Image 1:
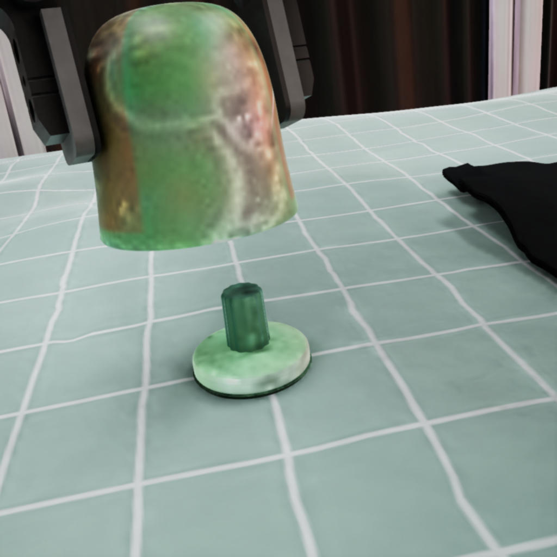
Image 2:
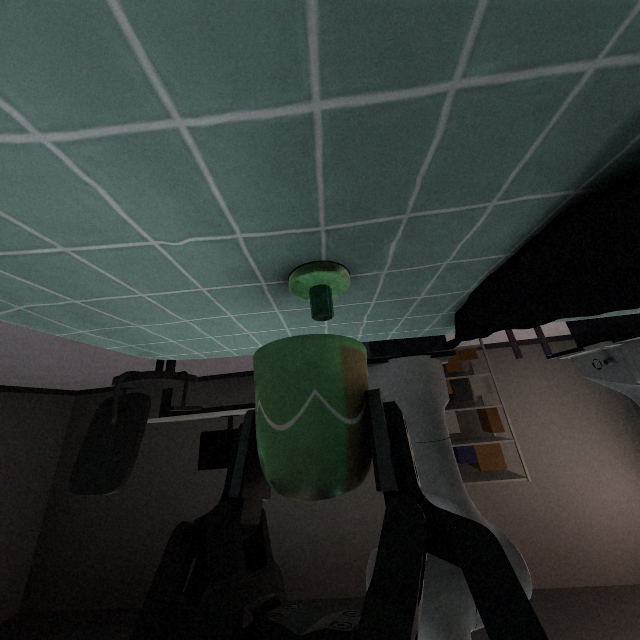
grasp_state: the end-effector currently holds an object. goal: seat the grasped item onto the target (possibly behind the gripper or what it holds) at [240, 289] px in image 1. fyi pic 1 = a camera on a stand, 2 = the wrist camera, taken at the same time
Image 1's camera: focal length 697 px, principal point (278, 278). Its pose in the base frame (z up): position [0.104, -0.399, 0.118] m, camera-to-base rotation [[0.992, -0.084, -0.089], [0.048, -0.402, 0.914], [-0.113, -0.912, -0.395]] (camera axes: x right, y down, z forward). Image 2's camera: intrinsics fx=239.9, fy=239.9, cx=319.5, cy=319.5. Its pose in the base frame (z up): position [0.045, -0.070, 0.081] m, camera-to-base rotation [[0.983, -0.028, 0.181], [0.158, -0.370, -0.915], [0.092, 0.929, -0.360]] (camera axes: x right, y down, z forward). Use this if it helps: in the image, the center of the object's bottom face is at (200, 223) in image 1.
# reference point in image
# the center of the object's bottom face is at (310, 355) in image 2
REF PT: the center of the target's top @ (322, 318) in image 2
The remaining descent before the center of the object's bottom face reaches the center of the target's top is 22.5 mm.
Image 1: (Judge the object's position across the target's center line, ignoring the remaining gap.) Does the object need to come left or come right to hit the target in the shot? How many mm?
Right, 9.1 mm
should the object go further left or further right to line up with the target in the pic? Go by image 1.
further right
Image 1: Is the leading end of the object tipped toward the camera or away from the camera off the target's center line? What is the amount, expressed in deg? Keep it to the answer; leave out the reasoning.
6° toward
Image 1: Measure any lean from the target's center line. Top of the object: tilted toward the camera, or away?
Away
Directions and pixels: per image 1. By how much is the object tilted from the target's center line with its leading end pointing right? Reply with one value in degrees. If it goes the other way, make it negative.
0
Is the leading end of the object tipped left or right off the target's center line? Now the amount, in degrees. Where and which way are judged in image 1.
0°
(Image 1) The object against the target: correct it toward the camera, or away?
toward the camera
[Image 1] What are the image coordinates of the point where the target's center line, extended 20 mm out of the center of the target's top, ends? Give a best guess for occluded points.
(231, 230)
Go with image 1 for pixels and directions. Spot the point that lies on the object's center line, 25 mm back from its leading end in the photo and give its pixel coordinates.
(187, 141)
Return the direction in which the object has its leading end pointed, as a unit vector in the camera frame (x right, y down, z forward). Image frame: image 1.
[0.13, 0.95, 0.30]
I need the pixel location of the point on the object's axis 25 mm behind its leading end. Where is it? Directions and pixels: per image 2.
(313, 403)
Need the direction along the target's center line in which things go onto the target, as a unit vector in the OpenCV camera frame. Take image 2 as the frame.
[-0.09, -0.93, 0.36]
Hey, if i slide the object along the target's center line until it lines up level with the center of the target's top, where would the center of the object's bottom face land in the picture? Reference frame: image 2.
(307, 317)
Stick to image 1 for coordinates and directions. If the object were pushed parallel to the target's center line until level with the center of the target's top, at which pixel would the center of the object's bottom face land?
(211, 290)
